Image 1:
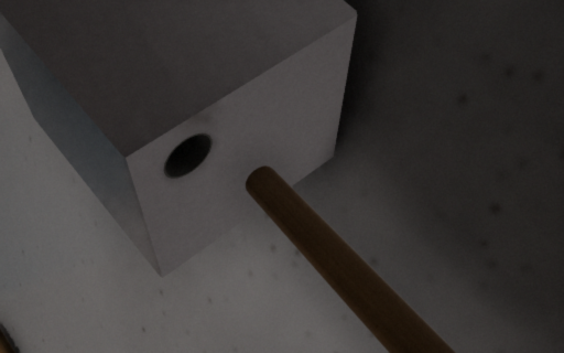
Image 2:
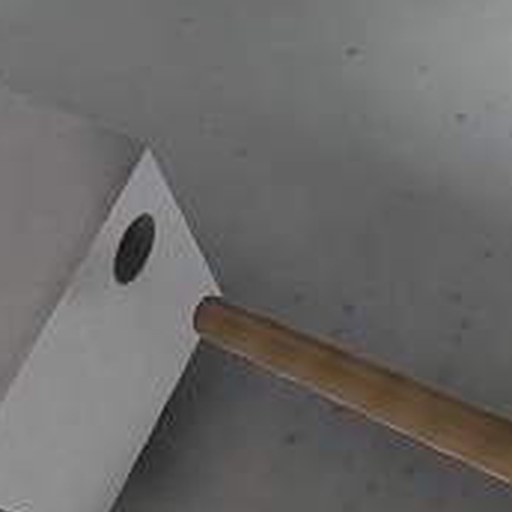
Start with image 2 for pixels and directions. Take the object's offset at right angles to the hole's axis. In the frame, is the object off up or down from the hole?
down
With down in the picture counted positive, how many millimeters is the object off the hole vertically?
3.0 mm
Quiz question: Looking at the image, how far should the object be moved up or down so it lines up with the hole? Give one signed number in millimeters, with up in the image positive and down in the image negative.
+3.0 mm
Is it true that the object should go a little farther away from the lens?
No
